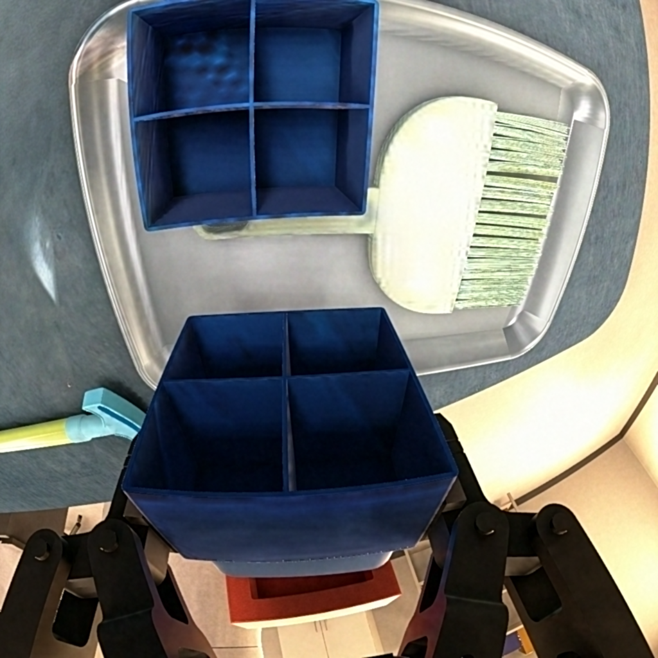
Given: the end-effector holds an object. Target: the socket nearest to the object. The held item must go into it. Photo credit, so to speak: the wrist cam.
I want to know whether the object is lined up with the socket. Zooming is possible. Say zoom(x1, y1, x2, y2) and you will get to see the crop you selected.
zoom(70, 308, 420, 658)
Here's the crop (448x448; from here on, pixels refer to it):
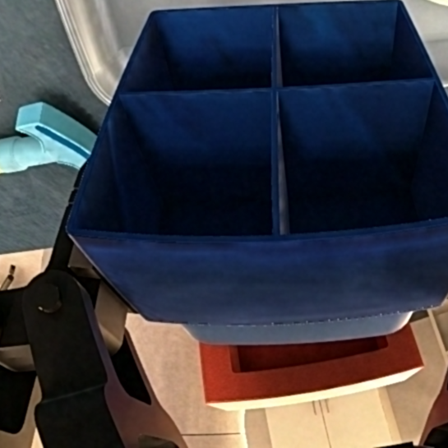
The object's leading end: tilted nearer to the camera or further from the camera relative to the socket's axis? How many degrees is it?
nearer, 4°
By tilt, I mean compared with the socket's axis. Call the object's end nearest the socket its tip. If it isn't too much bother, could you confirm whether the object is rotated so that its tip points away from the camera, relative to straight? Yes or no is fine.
No
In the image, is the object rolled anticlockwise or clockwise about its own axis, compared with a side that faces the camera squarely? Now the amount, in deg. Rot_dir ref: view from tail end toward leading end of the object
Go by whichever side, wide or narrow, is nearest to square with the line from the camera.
clockwise, 4°
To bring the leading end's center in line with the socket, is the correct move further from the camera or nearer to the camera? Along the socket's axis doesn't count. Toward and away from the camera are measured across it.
further
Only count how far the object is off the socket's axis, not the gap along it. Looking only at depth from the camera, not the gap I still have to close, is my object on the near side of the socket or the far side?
It's on the near side.
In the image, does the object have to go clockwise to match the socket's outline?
No.
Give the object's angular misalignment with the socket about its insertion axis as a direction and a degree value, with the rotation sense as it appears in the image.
clockwise 6 deg
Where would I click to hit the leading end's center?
[291, 244]
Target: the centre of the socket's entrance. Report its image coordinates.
[297, 295]
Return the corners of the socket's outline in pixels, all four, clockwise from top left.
[217, 240], [352, 221], [389, 347], [232, 373]
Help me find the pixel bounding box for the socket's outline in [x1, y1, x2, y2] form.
[217, 221, 389, 373]
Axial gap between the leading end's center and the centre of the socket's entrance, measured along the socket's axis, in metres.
0.0739 m
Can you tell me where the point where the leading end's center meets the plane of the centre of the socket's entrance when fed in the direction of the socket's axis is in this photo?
[300, 312]
